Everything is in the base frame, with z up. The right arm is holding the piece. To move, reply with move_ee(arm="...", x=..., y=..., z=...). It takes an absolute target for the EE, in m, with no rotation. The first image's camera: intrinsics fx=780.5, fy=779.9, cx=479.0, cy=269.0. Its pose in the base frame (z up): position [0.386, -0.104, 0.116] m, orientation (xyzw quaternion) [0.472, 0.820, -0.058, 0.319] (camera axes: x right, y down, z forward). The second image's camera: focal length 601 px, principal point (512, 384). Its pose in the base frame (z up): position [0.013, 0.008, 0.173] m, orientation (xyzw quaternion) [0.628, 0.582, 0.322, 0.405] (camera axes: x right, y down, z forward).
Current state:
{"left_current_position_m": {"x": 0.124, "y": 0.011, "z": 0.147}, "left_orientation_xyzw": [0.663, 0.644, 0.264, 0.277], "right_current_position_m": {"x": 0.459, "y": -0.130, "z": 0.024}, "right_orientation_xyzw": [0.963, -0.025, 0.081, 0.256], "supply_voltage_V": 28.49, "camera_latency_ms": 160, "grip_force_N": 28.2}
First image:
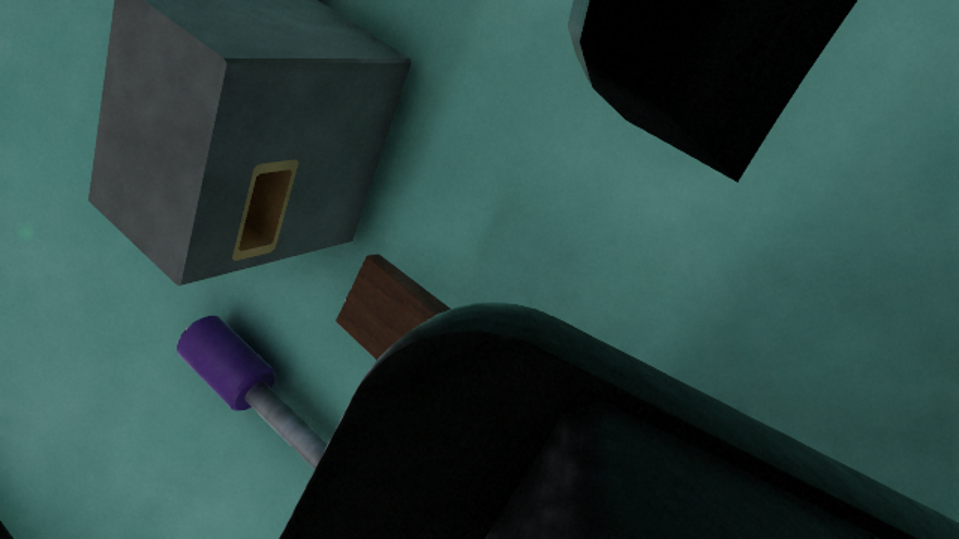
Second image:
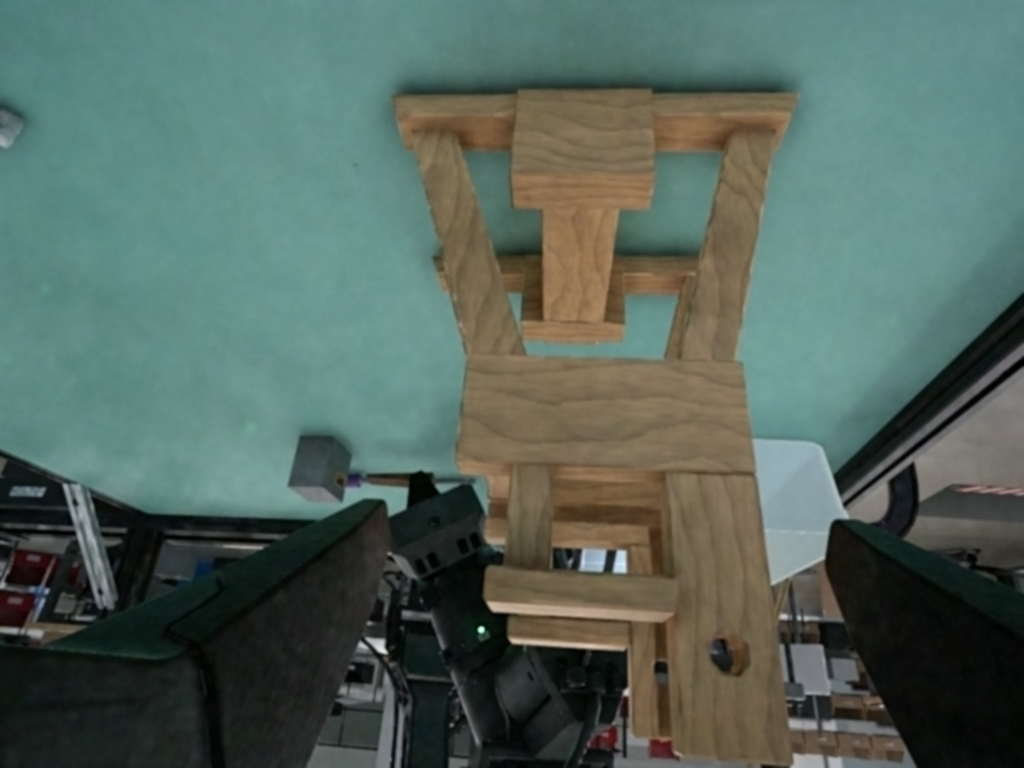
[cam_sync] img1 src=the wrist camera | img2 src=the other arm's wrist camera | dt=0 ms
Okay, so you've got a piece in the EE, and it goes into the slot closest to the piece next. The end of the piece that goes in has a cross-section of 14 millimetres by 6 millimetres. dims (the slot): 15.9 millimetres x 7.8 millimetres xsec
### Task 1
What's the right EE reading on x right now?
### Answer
0.459
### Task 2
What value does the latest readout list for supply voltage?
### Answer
28.49 V
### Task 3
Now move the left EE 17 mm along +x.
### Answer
move_ee(arm="left", x=0.141, y=0.011, z=0.147)
